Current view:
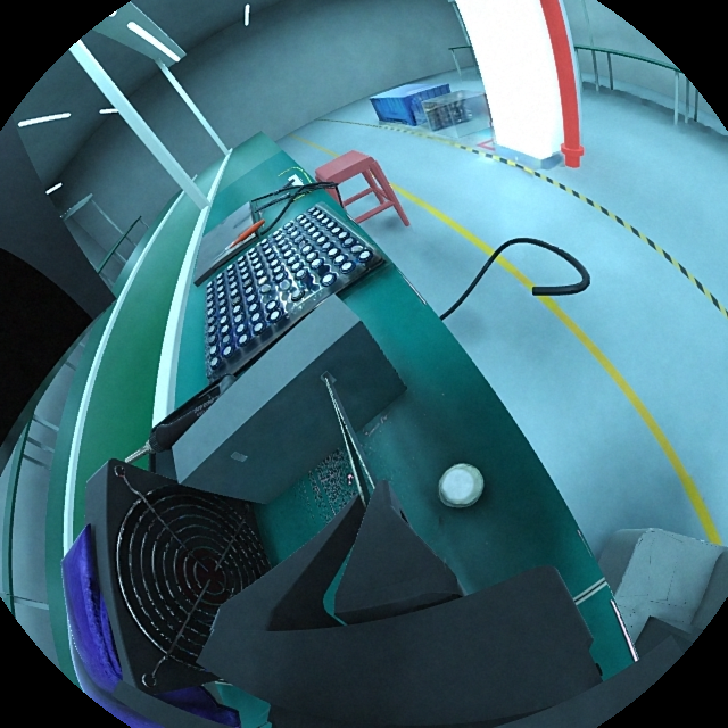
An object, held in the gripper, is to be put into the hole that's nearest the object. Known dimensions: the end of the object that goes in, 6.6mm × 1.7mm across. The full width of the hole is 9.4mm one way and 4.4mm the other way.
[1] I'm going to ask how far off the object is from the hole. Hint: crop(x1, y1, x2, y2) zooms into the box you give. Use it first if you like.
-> crop(270, 340, 390, 460)
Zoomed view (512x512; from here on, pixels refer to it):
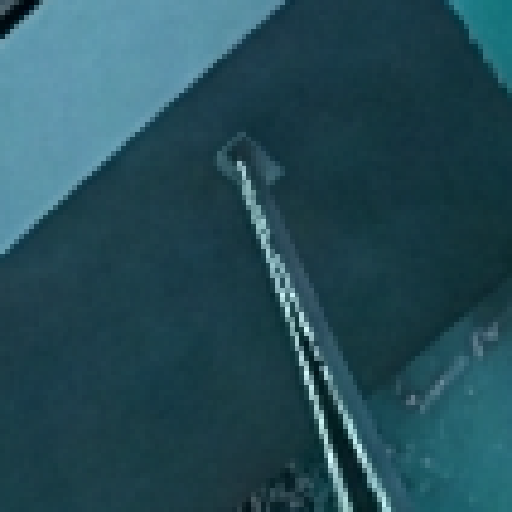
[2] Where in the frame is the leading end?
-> (248, 170)
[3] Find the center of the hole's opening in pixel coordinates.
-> (248, 165)
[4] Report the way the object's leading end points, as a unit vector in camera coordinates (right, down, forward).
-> [-0.36, -0.80, 0.47]
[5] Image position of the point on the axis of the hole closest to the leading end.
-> (266, 192)
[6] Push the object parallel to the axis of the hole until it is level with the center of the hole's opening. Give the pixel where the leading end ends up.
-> (230, 144)
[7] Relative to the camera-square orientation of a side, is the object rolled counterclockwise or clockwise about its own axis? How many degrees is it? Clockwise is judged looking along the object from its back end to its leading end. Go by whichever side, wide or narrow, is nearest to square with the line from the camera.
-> Unclear from this view: probably between 10 degrees clockwise and 22 degrees counterclockwise. A closer look or another angle would help.
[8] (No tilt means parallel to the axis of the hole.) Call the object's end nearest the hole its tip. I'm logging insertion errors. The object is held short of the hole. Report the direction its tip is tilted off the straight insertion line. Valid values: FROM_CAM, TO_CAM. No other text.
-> TO_CAM
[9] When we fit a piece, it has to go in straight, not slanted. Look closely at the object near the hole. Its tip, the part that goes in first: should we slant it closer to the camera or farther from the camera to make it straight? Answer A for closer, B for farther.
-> B
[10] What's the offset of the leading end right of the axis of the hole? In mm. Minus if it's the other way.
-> -0.3
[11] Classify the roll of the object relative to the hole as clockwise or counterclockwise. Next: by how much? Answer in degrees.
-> Can't tell exactly from this view: probably between 4 degrees clockwise and 28 degrees counterclockwise. I'd look again from closer, or from another side.
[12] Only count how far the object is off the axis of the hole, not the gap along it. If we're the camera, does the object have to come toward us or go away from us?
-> away from us
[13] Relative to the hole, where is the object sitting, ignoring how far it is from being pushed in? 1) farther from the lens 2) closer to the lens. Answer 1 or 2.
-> 2
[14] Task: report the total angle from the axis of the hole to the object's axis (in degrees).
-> 17
